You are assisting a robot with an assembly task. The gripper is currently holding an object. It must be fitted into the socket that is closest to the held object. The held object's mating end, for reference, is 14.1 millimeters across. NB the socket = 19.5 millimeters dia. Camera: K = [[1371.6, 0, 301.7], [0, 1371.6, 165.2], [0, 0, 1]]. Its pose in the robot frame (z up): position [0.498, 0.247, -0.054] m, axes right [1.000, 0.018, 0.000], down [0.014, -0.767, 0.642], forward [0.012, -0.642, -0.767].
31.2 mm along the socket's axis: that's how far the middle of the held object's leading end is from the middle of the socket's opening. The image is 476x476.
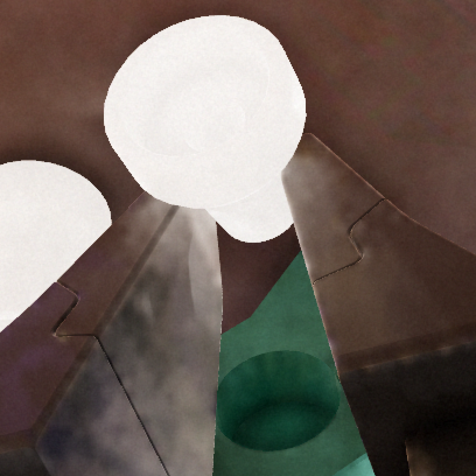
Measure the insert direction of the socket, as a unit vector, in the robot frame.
[0.16, -0.99, 0.00]
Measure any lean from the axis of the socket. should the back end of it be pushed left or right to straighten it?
right
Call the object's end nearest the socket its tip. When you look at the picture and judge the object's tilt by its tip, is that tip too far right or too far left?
The tip is too far right.
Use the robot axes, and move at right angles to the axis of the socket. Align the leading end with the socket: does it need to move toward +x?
no
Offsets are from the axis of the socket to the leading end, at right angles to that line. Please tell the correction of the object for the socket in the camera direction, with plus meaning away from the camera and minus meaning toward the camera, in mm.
-7.7 mm
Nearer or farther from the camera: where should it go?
nearer
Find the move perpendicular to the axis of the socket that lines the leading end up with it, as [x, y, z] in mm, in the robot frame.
[-2.7, -0.4, 8.3]
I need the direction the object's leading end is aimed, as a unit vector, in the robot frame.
[0.30, -0.92, -0.26]
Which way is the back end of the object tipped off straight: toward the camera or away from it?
The back end is tipped toward the camera.
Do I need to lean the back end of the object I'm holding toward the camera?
No.
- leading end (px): (262, 207)
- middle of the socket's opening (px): (276, 399)
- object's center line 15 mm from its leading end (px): (227, 148)
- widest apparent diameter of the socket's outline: 129 px
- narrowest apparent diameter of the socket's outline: 98 px
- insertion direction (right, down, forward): [0.14, 0.76, 0.64]
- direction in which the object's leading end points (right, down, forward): [0.28, 0.54, 0.79]
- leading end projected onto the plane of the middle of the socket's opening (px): (294, 356)
